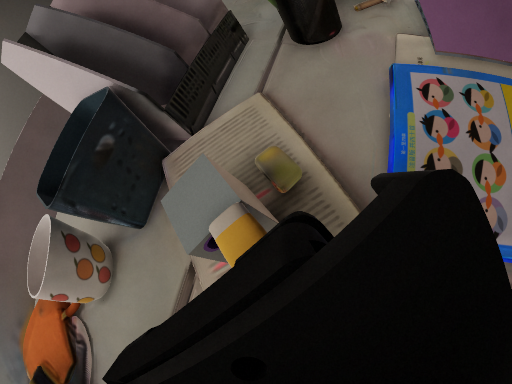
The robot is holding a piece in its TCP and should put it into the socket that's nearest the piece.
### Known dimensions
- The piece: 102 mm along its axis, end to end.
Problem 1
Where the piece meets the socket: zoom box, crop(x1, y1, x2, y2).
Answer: crop(180, 170, 310, 300)
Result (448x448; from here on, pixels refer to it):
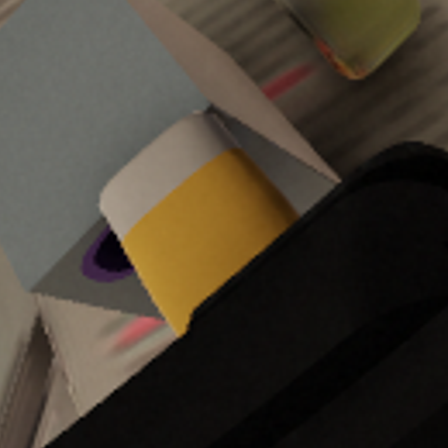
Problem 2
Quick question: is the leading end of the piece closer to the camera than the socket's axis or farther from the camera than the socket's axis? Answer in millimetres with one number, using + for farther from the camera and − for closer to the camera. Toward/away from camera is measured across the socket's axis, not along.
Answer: -19.7
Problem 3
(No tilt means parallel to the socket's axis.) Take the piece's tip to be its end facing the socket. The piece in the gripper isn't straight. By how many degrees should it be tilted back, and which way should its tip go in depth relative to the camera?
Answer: 11°, tip away from the camera
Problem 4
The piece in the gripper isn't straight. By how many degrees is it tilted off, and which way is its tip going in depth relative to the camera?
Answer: 11°, tip toward the camera
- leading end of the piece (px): (153, 156)
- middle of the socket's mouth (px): (162, 214)
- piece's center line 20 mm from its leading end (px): (219, 248)
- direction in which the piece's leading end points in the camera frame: [-0.57, -0.71, 0.40]
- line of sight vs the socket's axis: 59°
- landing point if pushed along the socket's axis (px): (149, 150)
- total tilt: 11°
